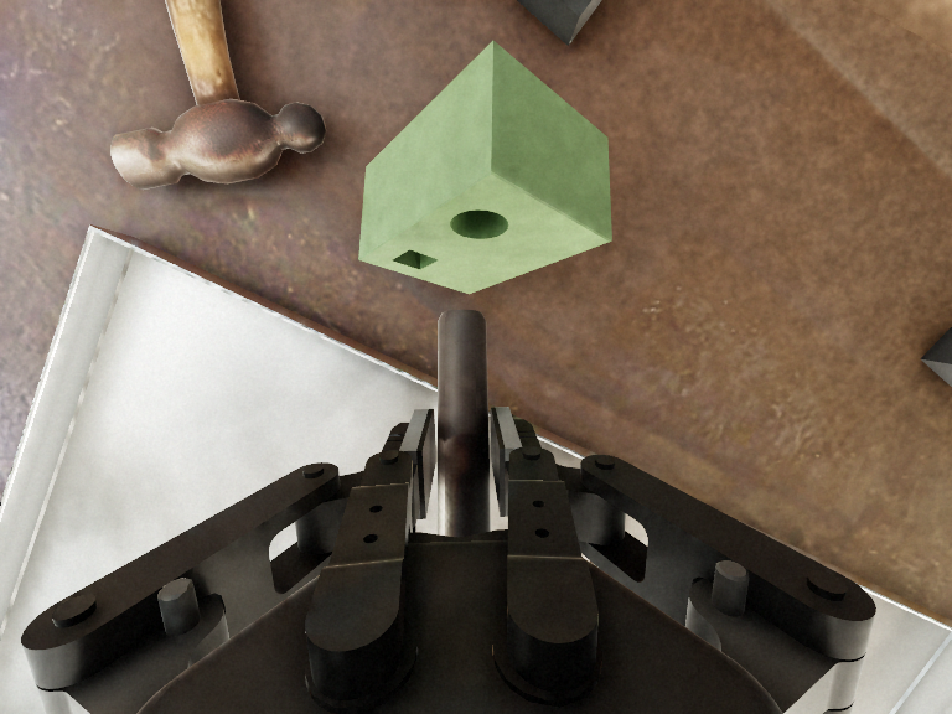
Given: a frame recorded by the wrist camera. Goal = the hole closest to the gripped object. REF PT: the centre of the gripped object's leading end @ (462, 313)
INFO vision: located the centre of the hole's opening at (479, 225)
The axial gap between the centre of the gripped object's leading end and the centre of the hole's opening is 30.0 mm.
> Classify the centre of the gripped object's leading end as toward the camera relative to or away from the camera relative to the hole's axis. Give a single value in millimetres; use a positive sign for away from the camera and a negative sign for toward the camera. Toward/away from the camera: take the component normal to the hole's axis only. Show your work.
Leading end at (462, 313), hole at (479, 225)
Gap along the axis ≈ 30.0 mm
Pushed straight in, it lands at (464, 238)
Its miss has a component of 13.2 px away from the camera
Scale that way ≈ 1.29 px/mm
Offset = 13.2 / 1.29 = 10.2 mm
=> 10.2

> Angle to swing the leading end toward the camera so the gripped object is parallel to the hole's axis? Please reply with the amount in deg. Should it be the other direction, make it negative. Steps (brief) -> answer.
If it were straight, the gripped object would be seen about 73° from end-on
It's seen about 78° from end-on
Its tail end leans 78 - 73 = 5° away from the camera, so its leading end points toward the camera
=> -5

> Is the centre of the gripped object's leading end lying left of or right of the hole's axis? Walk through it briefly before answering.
Leading end at (462, 313), hole at (479, 225)
Gap along the axis ≈ 30.0 mm
Pushed straight in, it lands at (464, 238)
Its miss has a component of 14.8 px left
Scale that way ≈ 2.7 px/mm
Offset = 14.8 / 2.7 = 5.5 mm
=> Left

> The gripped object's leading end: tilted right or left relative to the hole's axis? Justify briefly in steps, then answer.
Leading end at (462, 313)
50 mm back along its center line: (463, 451)
If it were straight, that would be at (457, 452)
The difference has a component of 5.1 px right
At about 2.85 px/mm, that's 5.1 / 2.85 = 1.8 mm
Its tail end leans asin(1.8 / 50) = 2° that way, so its leading end points left
=> Left

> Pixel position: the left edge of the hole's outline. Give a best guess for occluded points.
(450, 224)

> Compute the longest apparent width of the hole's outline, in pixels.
58

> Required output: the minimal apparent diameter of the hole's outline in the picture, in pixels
29

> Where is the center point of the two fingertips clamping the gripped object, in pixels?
(463, 440)

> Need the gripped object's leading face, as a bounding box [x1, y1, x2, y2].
[439, 308, 484, 318]

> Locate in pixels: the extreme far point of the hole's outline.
(478, 239)

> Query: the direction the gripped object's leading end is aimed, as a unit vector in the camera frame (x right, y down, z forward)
[-0.01, -0.99, 0.11]
